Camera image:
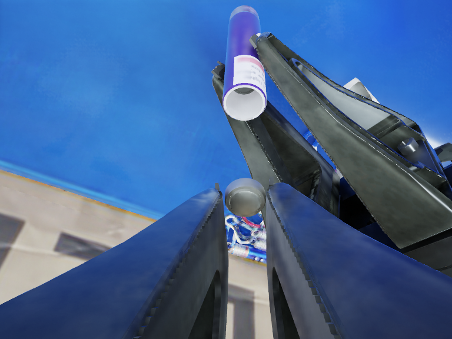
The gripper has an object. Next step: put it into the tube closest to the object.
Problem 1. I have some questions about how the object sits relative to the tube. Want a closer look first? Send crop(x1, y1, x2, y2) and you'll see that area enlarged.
crop(140, 40, 330, 230)
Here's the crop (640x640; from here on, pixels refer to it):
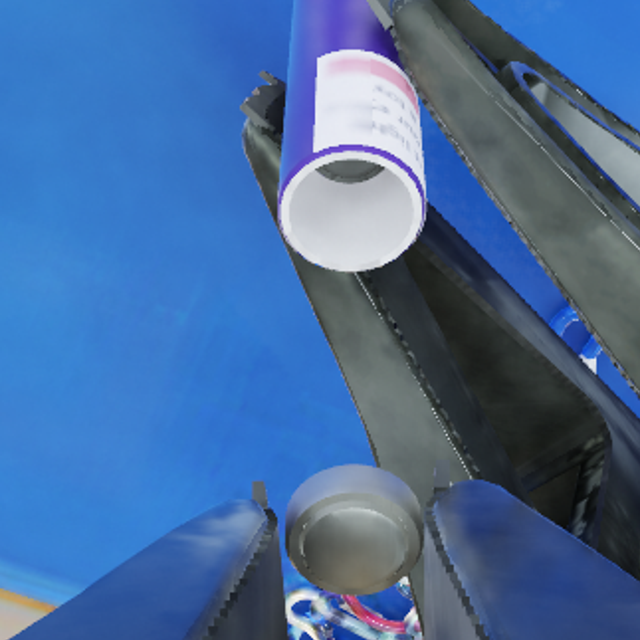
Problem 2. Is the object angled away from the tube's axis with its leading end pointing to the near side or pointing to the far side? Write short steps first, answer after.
If it were straight, the object would be seen about 47° from end-on
It's seen about 37° from end-on
Its back end leans 47 - 37 = 10° to the near side, so its leading end points to the far side
Answer: Far side
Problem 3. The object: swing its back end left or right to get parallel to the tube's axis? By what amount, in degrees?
0°
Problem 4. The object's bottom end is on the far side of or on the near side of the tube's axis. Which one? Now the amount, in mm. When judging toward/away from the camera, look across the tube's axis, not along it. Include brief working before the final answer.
Leading end at [353, 517], tube at [351, 213]
Gap along the axis ≈ 35.2 mm
Pushed straight in, it lands at [347, 216]
Its miss has a component of 2.9 px to the far side
Scale that way ≈ 9.89 px/mm
Offset = 2.9 / 9.89 = 0.3 mm
Answer: Far side, 0.3 mm
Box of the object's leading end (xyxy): [285, 460, 421, 569]
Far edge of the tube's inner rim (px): [352, 264]
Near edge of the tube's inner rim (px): [349, 157]
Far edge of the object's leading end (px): [354, 570]
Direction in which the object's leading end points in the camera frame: [0.03, -0.54, 0.84]
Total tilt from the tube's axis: 11°
